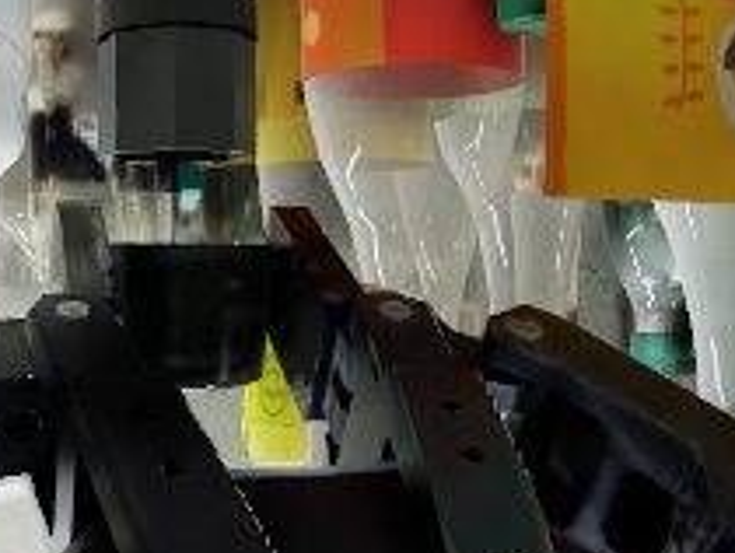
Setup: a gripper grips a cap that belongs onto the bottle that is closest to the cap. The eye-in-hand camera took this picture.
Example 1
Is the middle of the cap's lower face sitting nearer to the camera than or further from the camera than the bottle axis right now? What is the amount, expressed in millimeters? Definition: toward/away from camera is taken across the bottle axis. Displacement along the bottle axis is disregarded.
Hard to tell from this view: somewhere between 23.0 mm nearer and 5.0 mm further. A closer look or another angle would help.

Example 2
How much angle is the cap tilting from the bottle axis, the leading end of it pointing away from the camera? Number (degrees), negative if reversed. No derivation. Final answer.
-1

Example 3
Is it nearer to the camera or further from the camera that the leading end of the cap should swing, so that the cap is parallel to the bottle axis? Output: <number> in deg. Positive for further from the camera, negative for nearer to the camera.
1

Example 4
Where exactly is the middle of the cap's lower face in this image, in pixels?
[176, 242]

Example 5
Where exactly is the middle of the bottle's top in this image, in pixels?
[177, 157]

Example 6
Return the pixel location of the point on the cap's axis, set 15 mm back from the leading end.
[175, 326]

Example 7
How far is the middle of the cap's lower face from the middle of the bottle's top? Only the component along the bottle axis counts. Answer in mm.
15.3 mm

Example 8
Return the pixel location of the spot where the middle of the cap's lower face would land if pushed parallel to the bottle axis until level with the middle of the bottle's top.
[176, 157]

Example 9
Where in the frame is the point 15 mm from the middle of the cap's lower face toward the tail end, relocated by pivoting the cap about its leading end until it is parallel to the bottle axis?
[175, 326]
